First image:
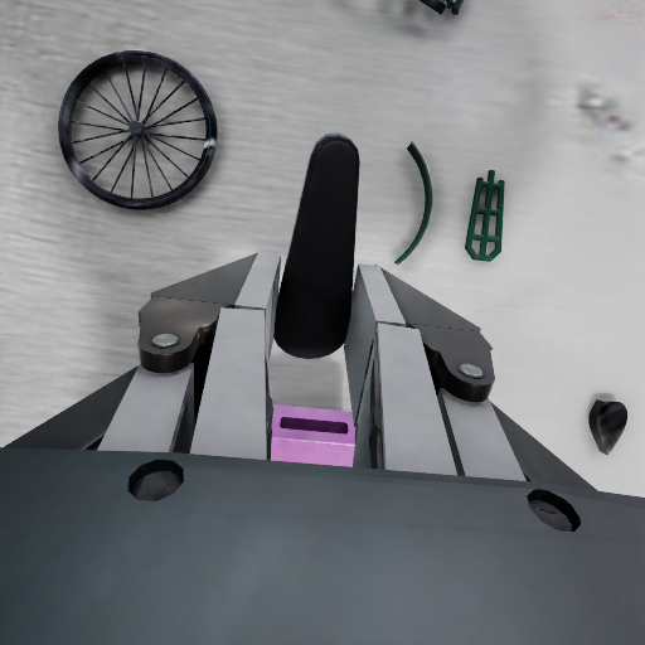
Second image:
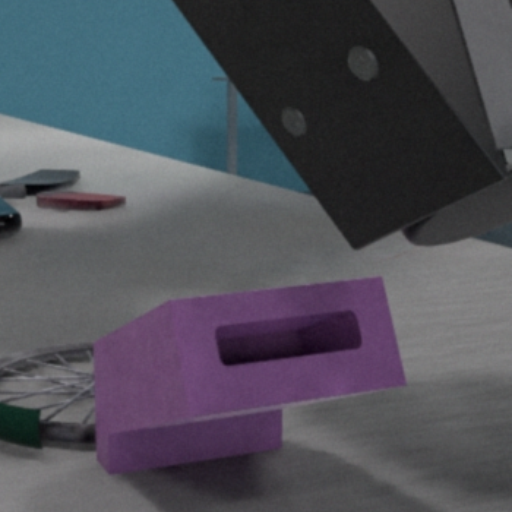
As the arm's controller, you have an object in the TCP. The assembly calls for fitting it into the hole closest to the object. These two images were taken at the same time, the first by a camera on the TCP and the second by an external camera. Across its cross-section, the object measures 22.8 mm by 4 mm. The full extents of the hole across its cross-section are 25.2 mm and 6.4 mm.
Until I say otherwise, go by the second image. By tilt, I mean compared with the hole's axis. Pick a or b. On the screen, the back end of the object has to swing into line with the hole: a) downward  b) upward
a
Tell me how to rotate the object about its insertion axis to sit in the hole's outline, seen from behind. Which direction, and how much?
Clockwise, 6 degrees
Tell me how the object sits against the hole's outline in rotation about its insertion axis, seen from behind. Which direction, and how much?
Counterclockwise, 6 degrees
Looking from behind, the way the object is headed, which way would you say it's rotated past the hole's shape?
Counterclockwise.
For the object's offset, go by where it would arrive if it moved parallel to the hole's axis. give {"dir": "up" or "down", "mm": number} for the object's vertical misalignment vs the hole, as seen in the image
{"dir": "up", "mm": 6}
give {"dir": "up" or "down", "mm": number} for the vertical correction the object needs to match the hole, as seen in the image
{"dir": "down", "mm": 6}
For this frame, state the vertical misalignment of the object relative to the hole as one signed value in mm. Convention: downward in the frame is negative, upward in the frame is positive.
+6 mm
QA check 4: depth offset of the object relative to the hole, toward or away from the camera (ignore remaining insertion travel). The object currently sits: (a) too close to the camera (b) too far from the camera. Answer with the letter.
b
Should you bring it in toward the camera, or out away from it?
In toward the camera
